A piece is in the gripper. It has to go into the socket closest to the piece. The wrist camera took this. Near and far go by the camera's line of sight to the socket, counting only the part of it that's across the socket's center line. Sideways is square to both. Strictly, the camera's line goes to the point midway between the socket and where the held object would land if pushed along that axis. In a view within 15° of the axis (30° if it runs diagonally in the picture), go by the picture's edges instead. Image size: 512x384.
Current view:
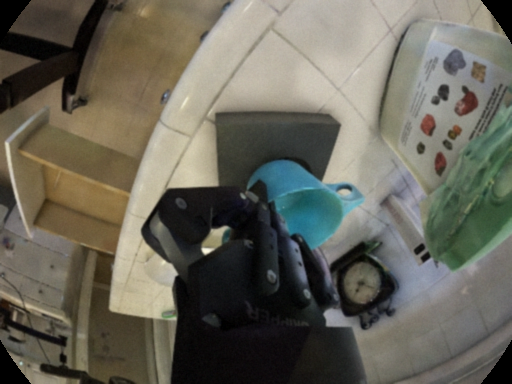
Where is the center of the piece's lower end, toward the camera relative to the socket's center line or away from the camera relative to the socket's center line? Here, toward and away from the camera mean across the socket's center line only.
toward
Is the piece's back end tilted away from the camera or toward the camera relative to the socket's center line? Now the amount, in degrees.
toward, 3°
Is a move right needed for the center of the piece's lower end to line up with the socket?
yes
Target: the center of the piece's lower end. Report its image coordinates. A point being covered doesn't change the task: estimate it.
[277, 184]
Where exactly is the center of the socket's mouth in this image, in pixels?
[283, 183]
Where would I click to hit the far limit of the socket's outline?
[290, 201]
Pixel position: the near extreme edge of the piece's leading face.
[266, 162]
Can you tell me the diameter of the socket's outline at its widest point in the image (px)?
63 px
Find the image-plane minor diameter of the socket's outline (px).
44 px
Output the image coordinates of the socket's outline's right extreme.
[311, 170]
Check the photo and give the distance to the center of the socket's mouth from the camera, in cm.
25.0 cm
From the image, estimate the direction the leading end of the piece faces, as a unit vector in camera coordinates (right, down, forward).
[-0.19, -0.65, 0.73]
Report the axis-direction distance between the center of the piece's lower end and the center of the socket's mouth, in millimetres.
14 mm
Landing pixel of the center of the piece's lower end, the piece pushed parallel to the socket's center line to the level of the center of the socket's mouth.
[273, 176]
